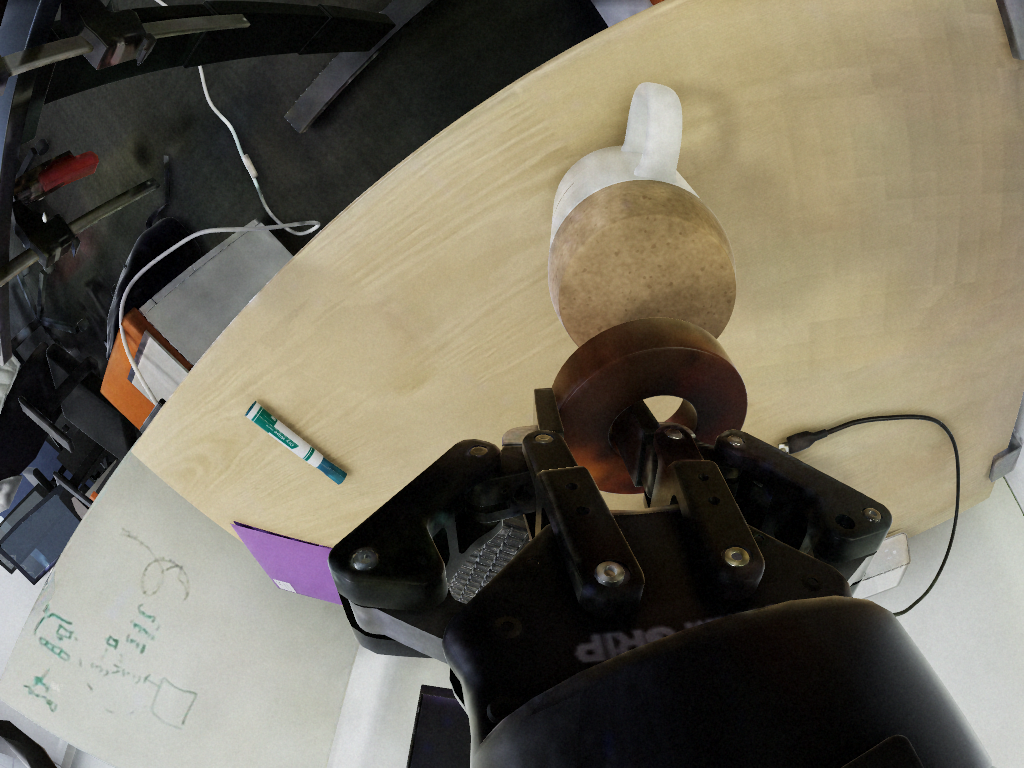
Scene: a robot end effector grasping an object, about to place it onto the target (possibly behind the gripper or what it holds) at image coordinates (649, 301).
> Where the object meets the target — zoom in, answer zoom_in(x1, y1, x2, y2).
zoom_in(440, 120, 910, 590)
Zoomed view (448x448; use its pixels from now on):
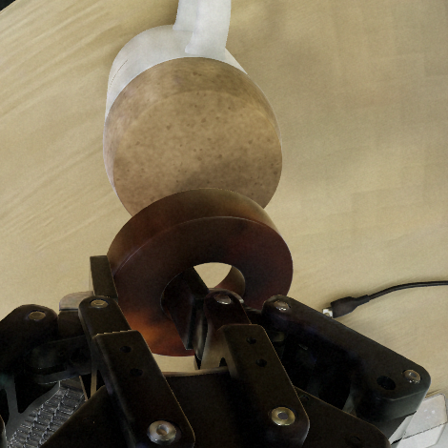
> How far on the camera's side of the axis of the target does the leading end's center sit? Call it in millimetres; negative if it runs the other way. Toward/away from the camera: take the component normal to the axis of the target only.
-26
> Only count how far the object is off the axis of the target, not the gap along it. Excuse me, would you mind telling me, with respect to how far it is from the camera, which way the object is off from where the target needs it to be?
Too far from the camera
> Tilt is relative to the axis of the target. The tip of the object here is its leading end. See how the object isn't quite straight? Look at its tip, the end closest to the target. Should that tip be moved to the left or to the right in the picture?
Right
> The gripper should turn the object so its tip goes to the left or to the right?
So the tip goes to the right.
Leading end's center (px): [193, 265]
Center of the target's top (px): [199, 172]
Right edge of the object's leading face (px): [276, 240]
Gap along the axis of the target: 28 mm
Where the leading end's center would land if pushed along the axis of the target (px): [187, 225]
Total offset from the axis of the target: 28 mm
